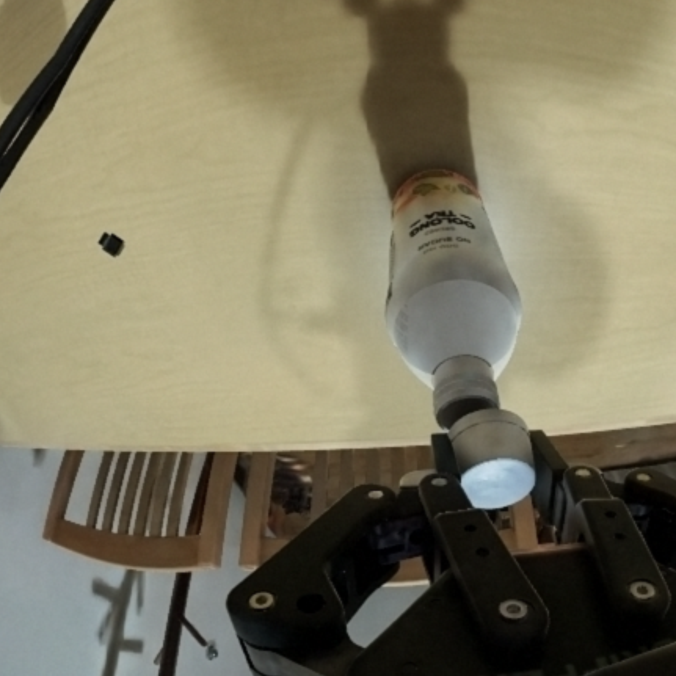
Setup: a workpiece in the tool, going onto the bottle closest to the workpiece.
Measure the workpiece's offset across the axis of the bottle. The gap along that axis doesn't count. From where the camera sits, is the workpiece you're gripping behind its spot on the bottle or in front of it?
Behind
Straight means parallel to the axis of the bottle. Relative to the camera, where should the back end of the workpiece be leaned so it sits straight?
Away from the camera
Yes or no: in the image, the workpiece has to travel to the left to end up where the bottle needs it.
Yes
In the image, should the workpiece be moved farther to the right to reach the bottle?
No
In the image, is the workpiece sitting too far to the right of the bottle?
Yes
